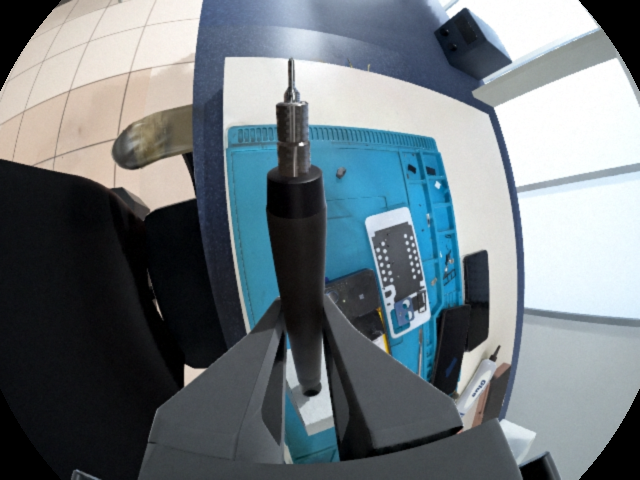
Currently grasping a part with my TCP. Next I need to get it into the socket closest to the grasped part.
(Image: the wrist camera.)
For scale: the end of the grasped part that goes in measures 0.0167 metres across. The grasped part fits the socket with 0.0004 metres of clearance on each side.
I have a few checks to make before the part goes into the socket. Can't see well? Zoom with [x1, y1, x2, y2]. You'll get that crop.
[260, 320, 360, 420]
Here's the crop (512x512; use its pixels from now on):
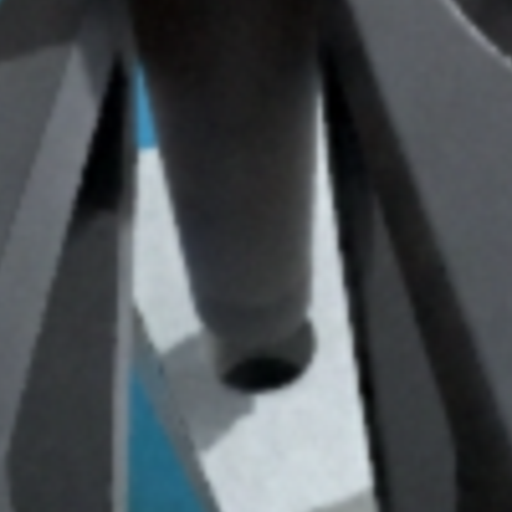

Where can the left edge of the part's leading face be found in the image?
[192, 301]

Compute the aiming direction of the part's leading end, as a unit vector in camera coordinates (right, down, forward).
[-0.01, 0.79, 0.61]

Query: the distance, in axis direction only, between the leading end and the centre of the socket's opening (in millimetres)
19.1

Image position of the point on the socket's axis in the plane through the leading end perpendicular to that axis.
[252, 293]

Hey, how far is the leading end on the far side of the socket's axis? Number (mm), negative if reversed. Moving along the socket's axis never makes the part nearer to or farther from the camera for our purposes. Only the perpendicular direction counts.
-0.4

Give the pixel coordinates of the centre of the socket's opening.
[257, 341]

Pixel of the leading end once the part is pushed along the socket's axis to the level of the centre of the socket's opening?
[258, 344]

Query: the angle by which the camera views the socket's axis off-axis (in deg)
22

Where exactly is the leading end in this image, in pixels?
[252, 295]

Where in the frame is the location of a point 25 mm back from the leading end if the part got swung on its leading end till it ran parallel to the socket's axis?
[243, 216]

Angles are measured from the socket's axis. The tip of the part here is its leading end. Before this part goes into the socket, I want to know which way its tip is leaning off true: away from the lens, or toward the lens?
Away from the lens
